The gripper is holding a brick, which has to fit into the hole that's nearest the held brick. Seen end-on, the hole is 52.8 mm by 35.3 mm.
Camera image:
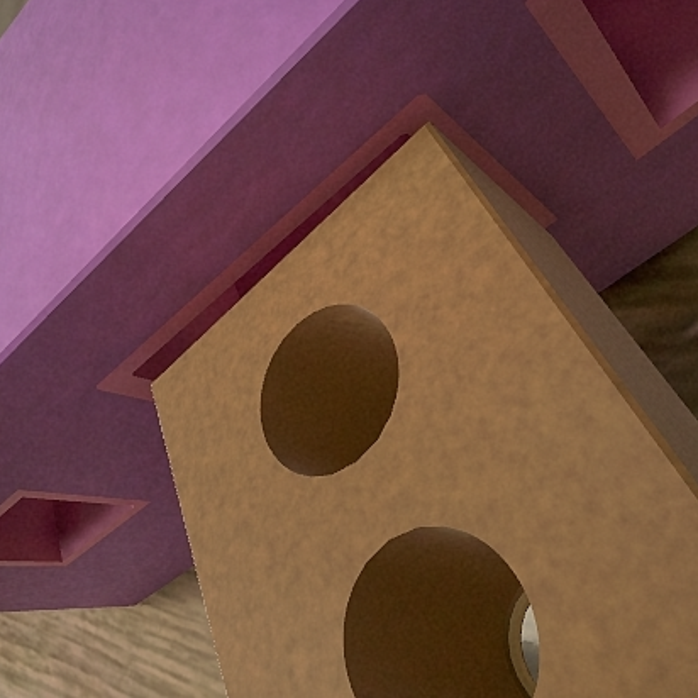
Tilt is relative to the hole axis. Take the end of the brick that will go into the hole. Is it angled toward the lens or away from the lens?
Away from the lens

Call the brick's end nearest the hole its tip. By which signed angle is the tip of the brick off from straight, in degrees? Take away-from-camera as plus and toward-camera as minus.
+6°

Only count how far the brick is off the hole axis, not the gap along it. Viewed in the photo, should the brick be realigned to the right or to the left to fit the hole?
Left

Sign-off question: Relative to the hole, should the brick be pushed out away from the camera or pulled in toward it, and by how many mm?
Out away from the camera, 3.1 mm

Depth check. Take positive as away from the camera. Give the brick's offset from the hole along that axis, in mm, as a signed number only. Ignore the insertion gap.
-3.1

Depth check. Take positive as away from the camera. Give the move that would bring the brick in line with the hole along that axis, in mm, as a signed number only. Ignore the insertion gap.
+3.1
